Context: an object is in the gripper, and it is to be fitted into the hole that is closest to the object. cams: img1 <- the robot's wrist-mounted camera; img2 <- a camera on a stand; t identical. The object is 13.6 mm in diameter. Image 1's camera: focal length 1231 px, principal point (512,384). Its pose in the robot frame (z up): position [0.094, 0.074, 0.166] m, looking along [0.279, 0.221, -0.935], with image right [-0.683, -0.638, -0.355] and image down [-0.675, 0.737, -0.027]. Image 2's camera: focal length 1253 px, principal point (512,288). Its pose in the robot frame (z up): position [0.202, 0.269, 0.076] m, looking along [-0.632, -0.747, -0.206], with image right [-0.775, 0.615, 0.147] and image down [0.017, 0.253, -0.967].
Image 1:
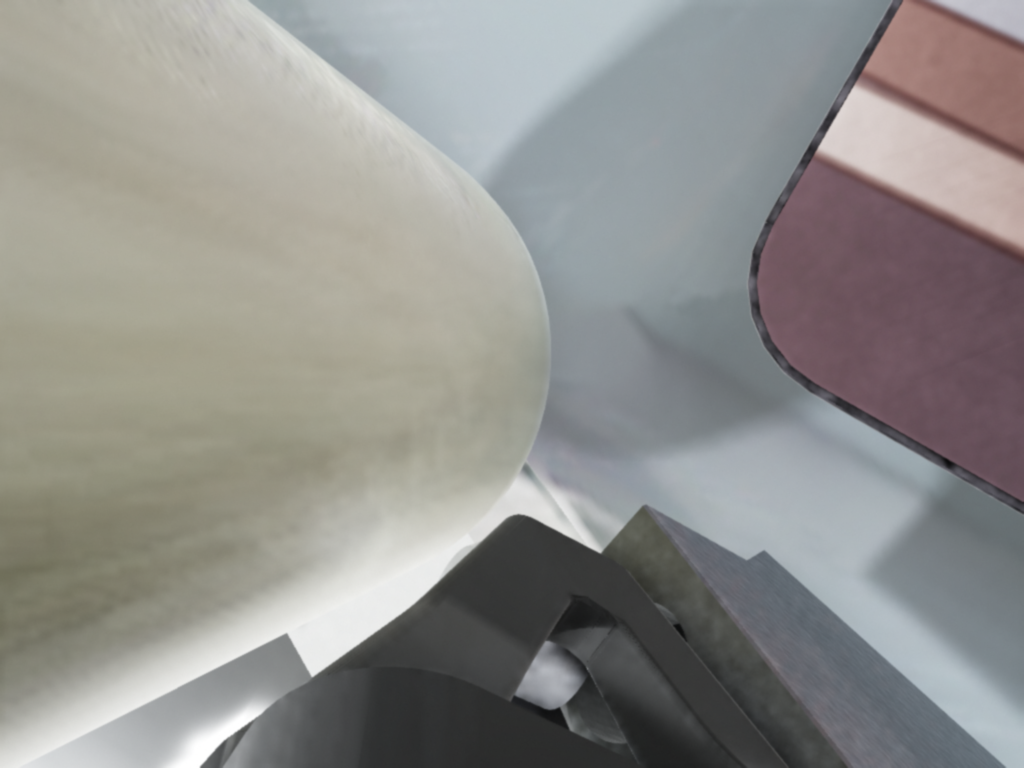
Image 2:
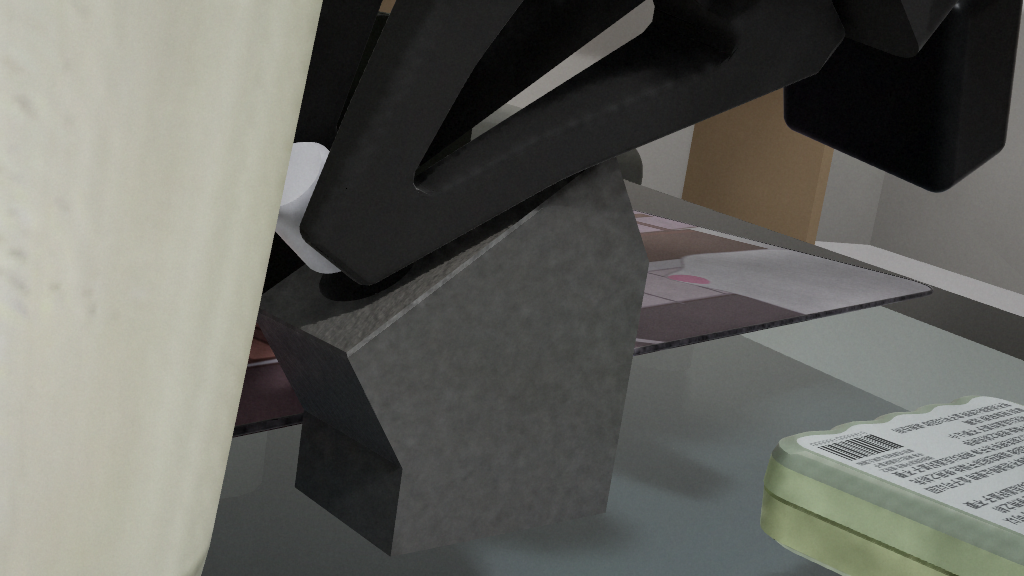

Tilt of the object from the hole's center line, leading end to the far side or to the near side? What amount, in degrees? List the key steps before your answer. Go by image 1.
Leading end at (569,646)
10 mm back along its center line: (487,611)
If it were straight, that would be at (504,620)
The difference has a component of 23.8 px to the far side
At about 6.72 px/mm, that's 23.8 / 6.72 = 3.5 mm
Its rear end leans asin(3.5 / 10) = 20° that way, so its leading end points to the near side
=> near side, 20°

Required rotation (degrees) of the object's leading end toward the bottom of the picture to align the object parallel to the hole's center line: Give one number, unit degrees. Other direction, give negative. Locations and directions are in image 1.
-1

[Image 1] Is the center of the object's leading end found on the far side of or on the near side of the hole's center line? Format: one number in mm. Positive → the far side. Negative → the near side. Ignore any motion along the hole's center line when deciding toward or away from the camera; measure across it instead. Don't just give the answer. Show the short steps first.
Image 1: leading end at (569,646), hole at (629,670)
Image 2: leading end at (342,234), hole at (367,269)
Let g be the gap along the axis, d the offset away from image 1's camera, and s the offset downward in image 1
s ≈ 0.1 mm
In image 1 it looks 6.7 mm out along the axis: 0.66 g + 0.75 d = 6.7
In image 2 it looks 6.1 mm out along the axis: 0.88 g - 0.37 d - 0.29 s = 6.1
Solving: g = 7.8 mm, d = 2.0 mm
=> 2.0
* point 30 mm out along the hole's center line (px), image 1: (428,587)
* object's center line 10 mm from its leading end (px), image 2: (304,193)
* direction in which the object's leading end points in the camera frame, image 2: [0.42, 0.53, 0.74]
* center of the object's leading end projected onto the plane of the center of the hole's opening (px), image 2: (362,277)
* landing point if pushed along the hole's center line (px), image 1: (615,666)

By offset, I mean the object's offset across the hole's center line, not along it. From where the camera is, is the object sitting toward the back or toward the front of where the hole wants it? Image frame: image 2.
front

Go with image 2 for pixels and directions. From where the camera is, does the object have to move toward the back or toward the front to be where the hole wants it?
back
